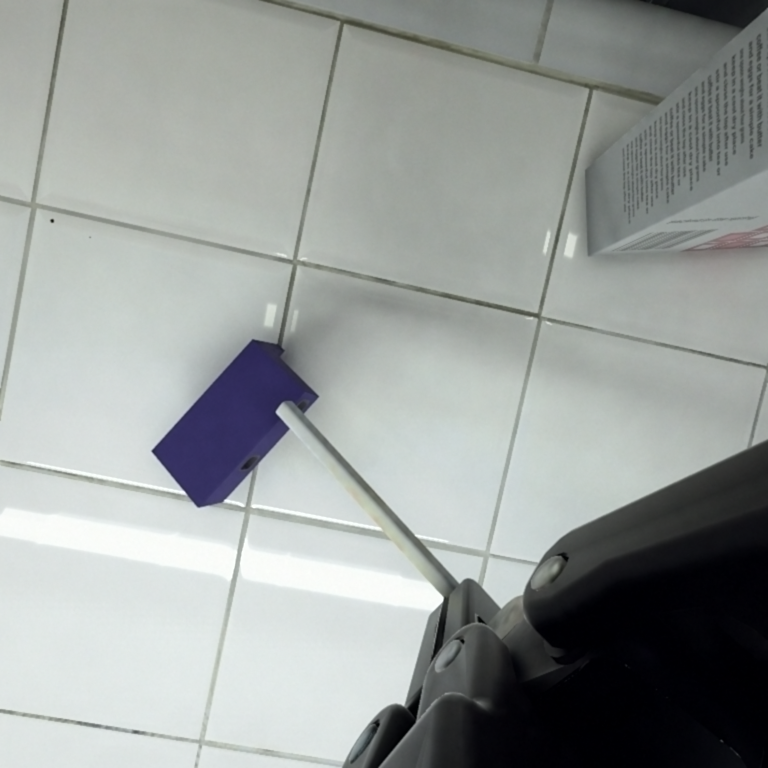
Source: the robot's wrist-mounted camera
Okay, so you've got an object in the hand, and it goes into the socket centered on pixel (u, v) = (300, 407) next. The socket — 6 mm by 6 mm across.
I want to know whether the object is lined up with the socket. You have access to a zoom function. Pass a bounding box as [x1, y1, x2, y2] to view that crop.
[210, 310, 360, 460]
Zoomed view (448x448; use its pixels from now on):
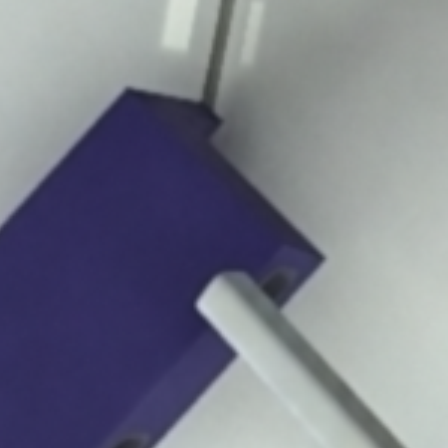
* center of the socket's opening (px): [269, 292]
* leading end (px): [222, 290]
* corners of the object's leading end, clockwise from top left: [219, 271], [250, 272], [224, 308], [193, 309]
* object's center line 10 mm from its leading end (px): [284, 358]
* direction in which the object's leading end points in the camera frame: [-0.69, -0.64, 0.35]
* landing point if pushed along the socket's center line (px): [204, 272]
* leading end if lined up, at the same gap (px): [284, 307]
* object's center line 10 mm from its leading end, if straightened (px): [289, 359]
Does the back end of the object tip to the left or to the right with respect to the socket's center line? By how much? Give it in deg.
2 degrees left
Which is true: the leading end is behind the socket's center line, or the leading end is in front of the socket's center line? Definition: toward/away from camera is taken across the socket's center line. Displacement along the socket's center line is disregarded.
in front
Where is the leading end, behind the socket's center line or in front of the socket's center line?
in front
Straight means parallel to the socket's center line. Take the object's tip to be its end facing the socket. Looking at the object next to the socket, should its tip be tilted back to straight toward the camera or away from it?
Its tip should be tilted back toward the camera.
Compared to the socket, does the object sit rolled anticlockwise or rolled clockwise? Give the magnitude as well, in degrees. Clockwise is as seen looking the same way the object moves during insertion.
Hard to tell from this view: probably between 8 degrees anticlockwise and 37 degrees anticlockwise. I'd look again from closer, or from another side.
